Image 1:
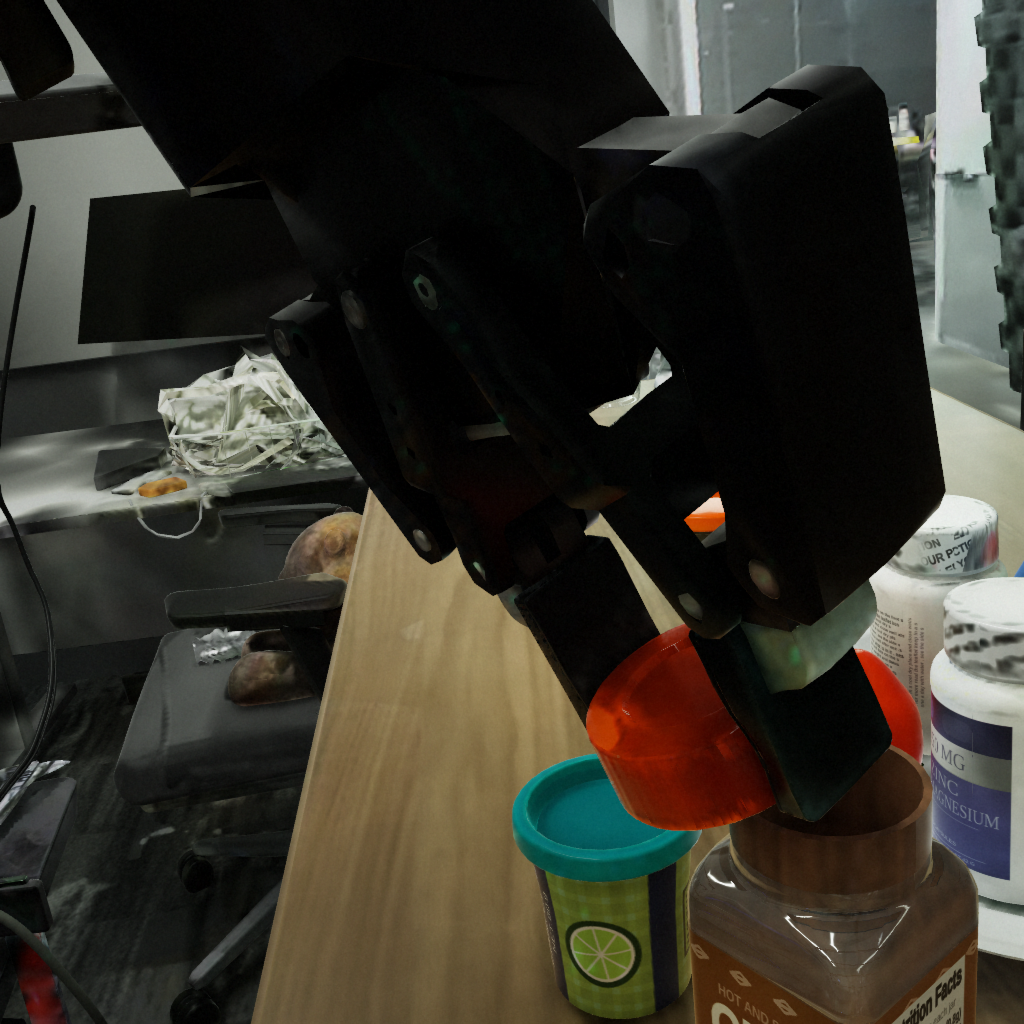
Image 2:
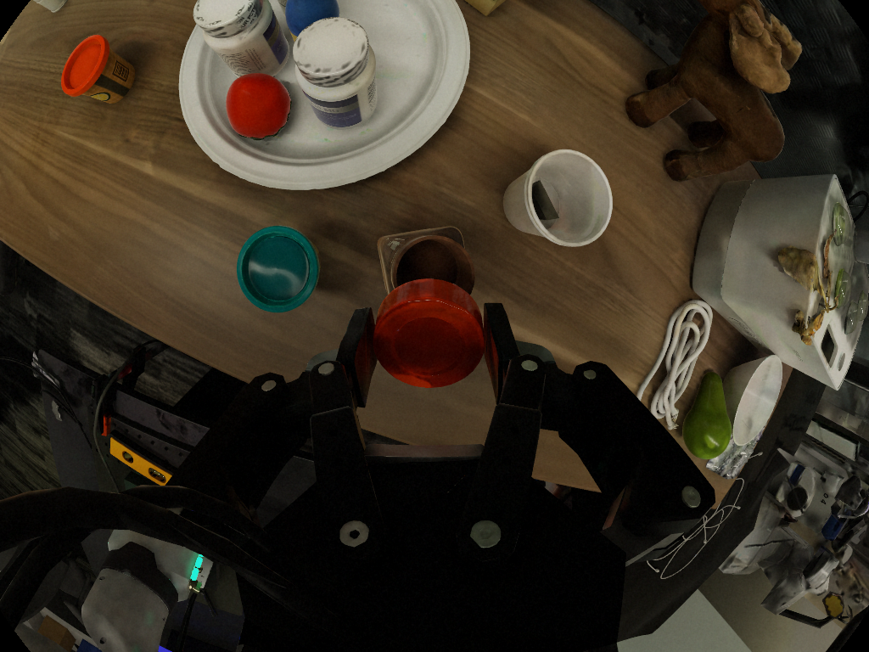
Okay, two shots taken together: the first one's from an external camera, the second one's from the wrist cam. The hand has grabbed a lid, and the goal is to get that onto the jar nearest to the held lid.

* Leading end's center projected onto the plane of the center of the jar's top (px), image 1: (732, 807)
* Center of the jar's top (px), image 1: (827, 781)
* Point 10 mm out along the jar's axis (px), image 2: (439, 279)
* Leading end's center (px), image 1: (728, 743)
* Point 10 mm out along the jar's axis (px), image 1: (826, 734)
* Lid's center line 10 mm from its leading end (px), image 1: (705, 699)
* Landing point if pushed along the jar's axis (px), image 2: (424, 318)

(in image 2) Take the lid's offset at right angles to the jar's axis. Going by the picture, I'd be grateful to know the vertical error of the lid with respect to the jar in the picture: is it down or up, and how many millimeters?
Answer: Down, 18.9 mm

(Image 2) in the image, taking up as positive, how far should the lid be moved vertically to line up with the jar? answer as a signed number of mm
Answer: +18.9 mm

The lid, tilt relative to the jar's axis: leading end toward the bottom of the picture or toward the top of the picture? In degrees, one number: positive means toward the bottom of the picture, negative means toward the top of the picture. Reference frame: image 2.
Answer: -18

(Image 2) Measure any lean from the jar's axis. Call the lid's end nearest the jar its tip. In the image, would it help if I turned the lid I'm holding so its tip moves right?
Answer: No

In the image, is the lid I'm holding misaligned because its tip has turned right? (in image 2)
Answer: Yes
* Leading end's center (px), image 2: (429, 326)
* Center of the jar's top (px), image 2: (435, 276)

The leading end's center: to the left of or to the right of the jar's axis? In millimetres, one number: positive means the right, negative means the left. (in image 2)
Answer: -4.6

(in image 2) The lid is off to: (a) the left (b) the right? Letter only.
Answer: a

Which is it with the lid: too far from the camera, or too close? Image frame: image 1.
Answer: Too close to the camera, 8.9 mm.

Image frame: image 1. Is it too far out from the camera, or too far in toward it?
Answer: Too far in toward the camera, 8.9 mm.

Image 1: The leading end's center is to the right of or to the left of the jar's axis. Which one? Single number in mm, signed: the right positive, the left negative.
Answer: -17.3

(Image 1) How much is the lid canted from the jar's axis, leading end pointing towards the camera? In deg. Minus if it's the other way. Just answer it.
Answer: -5

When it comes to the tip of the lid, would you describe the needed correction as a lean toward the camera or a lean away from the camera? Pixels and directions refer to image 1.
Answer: Toward
